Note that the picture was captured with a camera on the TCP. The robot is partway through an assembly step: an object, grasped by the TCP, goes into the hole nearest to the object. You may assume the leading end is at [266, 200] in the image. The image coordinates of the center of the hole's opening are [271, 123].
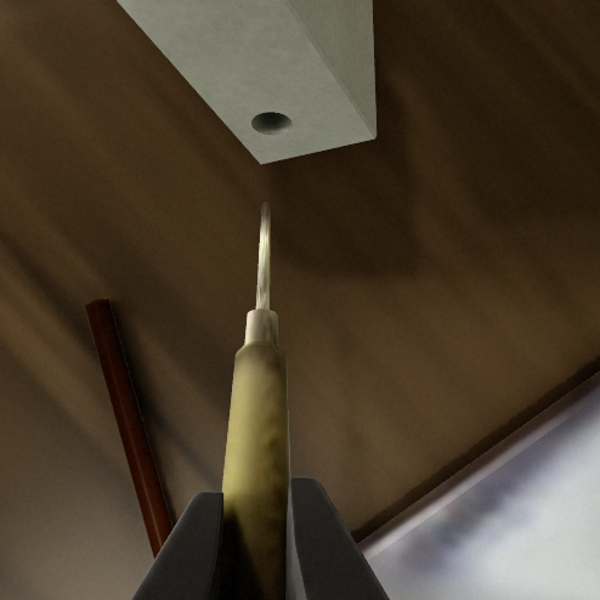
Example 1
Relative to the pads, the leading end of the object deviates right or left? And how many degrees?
0 degrees

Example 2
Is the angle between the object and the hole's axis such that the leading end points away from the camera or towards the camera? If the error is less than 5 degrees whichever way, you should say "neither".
neither

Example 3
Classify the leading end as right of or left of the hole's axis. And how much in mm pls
left, 0.5 mm

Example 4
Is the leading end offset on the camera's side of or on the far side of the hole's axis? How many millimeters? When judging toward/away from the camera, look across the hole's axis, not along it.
far side, 5.5 mm

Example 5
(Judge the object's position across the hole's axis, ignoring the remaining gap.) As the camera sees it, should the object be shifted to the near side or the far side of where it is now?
the near side

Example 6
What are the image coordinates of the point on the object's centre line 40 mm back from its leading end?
[257, 498]

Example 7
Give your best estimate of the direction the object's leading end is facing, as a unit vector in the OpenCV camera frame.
[0.04, -0.90, 0.43]

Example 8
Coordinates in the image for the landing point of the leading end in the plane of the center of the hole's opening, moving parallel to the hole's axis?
[267, 145]
